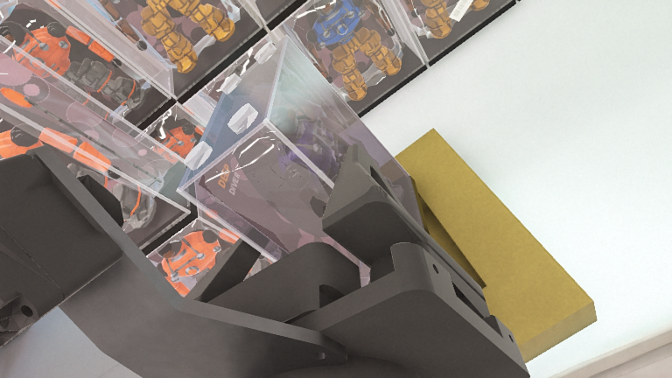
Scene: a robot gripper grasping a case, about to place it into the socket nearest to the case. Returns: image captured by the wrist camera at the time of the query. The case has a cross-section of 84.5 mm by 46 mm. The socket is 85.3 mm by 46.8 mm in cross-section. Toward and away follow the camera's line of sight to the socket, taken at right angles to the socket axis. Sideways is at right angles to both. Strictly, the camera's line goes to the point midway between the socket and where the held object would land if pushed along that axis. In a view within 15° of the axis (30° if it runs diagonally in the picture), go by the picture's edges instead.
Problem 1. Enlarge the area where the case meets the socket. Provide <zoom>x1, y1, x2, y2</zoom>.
<zoom>220, 8, 590, 378</zoom>
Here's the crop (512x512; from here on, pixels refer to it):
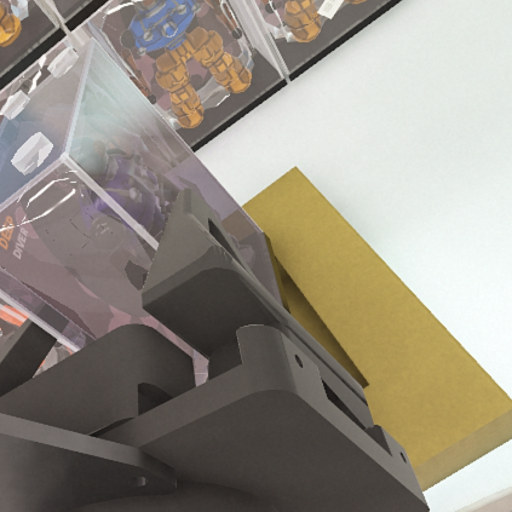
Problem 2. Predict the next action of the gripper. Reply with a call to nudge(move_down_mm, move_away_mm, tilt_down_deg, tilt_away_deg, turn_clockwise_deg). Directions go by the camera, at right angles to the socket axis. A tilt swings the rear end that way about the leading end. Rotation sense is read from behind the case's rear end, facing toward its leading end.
nudge(-5.8, -0.4, 1, -16, -13)
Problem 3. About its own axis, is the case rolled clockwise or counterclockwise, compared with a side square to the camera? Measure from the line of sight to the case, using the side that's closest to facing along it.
Clockwise
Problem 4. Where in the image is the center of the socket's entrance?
(262, 333)
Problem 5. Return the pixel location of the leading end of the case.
(239, 330)
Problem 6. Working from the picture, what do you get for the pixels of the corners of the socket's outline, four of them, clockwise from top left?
(181, 294), (260, 236), (369, 384), (264, 452)
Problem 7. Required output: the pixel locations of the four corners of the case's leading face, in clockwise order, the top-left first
(188, 287), (269, 238), (312, 393), (200, 444)
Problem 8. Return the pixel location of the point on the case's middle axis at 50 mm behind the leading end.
(161, 257)
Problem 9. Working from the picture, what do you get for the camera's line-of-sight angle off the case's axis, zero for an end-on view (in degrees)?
49°
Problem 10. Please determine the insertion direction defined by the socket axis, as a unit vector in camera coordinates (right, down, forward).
[0.51, 0.48, 0.72]
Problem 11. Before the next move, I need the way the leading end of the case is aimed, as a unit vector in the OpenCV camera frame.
[0.63, 0.60, 0.49]
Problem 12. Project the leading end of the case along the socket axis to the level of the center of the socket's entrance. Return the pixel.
(252, 342)
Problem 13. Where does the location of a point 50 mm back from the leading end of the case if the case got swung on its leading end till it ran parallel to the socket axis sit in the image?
(178, 275)
